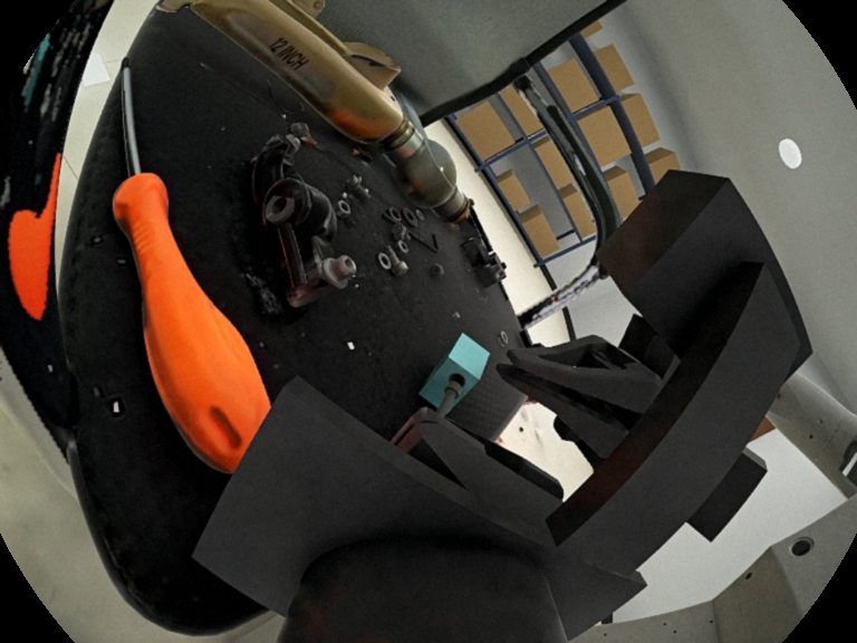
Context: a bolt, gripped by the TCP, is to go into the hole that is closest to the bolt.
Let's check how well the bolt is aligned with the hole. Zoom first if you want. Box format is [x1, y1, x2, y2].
[380, 340, 500, 460]
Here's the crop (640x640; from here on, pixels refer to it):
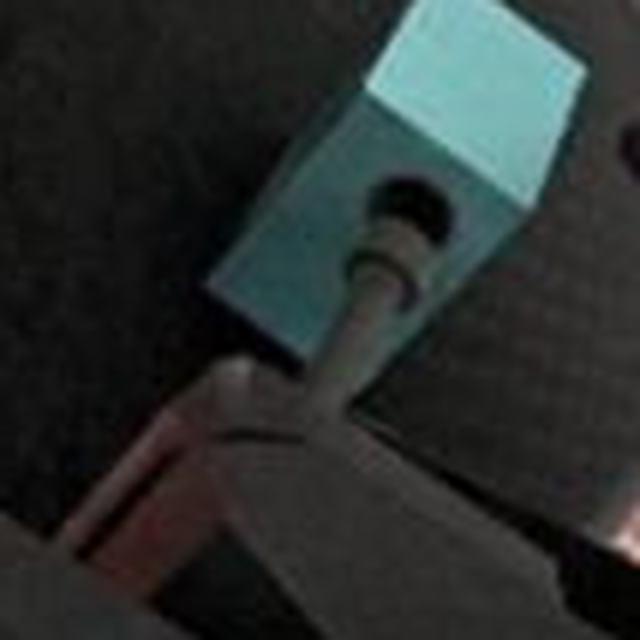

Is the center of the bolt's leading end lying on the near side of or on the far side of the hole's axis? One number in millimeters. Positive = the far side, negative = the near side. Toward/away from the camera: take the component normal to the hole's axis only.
-2.0

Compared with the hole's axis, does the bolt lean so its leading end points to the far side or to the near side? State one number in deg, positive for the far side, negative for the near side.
-12

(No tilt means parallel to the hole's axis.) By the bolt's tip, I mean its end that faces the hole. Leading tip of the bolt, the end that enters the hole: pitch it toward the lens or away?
Away

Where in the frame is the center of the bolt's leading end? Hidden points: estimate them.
(399, 246)

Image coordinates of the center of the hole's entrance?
(409, 216)

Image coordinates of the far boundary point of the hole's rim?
(393, 248)

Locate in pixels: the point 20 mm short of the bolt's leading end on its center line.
(319, 392)

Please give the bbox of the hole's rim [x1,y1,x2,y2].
[367, 178, 452, 252]

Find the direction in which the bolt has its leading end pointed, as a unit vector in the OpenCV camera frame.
[0.41, -0.53, 0.74]

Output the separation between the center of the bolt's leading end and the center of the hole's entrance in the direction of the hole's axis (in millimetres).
8.1 mm

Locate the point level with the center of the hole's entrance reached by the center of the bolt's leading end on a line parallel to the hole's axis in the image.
(420, 203)

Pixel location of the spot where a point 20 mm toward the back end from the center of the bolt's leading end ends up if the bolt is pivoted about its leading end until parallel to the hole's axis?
(338, 367)
